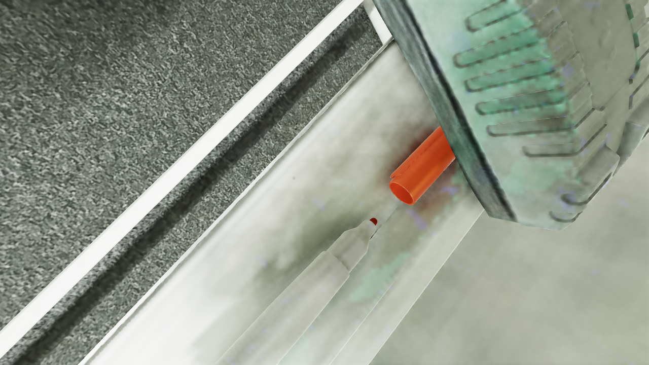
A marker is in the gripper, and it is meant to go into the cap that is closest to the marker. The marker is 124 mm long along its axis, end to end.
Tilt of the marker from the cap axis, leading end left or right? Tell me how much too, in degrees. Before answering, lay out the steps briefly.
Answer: Leading end at [375, 219]
50 mm back along its center line: [304, 298]
If it were straight, that would be at [300, 297]
The difference has a component of 3.6 px right
At about 2.38 px/mm, that's 3.6 / 2.38 = 1.5 mm
Its tail end leans asin(1.5 / 50) = 2° that way, so its leading end points left
=> 2 degrees left
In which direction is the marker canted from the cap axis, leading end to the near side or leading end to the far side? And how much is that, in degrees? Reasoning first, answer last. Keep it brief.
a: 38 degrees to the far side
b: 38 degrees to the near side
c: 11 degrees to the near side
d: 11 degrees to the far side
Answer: If it were straight, the marker would be seen about 73° from end-on
It's seen about 62° from end-on
Its tail end leans 73 - 62 = 11° to the near side, so its leading end points to the far side
=> d
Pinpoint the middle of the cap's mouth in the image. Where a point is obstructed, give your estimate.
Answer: [401, 193]
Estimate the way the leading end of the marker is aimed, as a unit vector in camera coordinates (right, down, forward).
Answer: [0.66, -0.61, 0.44]
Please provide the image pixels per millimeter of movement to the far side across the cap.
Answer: 0.8
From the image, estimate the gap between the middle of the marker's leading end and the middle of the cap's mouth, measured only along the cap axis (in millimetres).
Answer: 18.8
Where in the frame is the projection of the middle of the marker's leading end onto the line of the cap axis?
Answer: [376, 219]
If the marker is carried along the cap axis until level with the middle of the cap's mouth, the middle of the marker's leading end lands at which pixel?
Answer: [400, 193]
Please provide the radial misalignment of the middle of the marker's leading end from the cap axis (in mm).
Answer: 0.4
